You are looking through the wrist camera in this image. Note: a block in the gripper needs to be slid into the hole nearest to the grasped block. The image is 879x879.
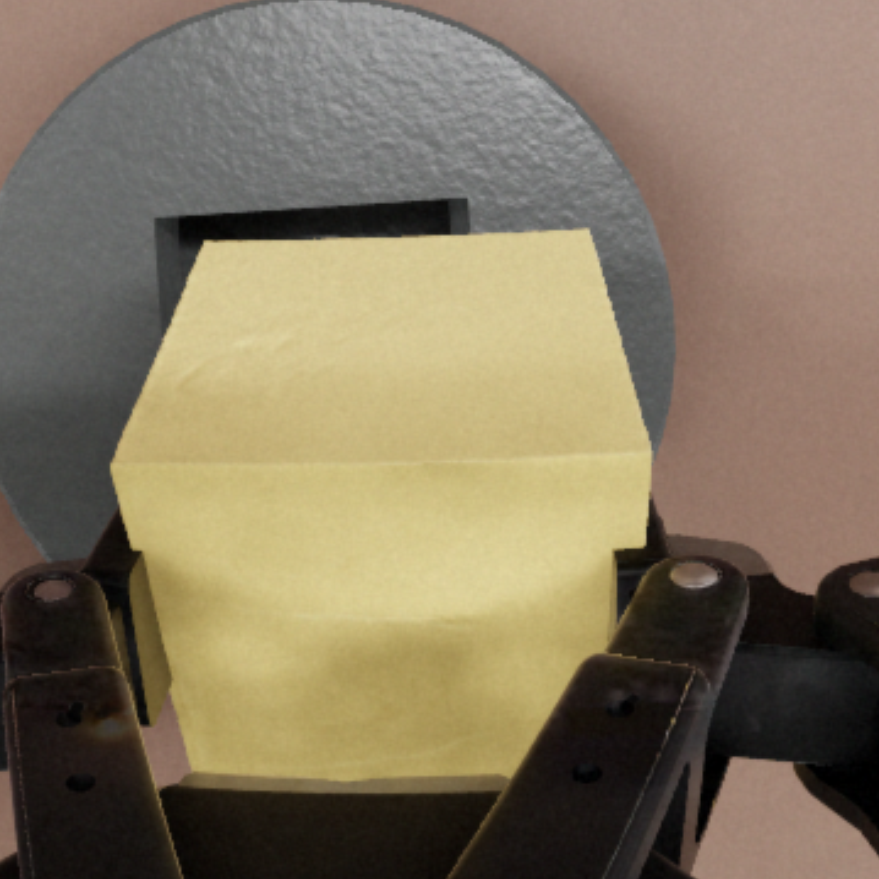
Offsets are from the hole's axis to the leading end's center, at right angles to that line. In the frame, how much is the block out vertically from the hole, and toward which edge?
0.9 mm, toward the top edge
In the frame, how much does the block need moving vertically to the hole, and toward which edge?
0.9 mm, toward the bottom edge
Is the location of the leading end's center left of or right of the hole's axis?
right
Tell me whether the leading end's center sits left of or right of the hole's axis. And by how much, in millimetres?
14.3 mm right
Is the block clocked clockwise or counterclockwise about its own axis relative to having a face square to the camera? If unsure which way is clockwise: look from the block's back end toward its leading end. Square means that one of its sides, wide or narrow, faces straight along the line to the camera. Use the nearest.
counterclockwise
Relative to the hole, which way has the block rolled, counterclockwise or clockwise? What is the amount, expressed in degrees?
0°
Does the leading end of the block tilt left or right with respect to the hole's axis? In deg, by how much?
6° right
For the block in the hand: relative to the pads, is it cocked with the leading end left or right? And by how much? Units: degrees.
0°
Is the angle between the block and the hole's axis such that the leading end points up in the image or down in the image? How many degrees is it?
23° up
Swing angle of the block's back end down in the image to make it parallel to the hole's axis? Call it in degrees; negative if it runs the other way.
-23
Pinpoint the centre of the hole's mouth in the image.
(320, 360)
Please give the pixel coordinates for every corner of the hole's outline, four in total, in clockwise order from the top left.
(152, 216), (468, 197), (485, 493), (177, 513)
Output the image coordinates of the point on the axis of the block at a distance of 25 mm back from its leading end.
(399, 484)
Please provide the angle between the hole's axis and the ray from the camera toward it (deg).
10
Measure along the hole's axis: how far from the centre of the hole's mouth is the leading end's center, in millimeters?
Can't tell exactly when looking along the axis: probably 27 to 51 mm. A side view would settle it.
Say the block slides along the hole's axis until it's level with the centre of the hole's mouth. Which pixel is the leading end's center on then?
(390, 355)
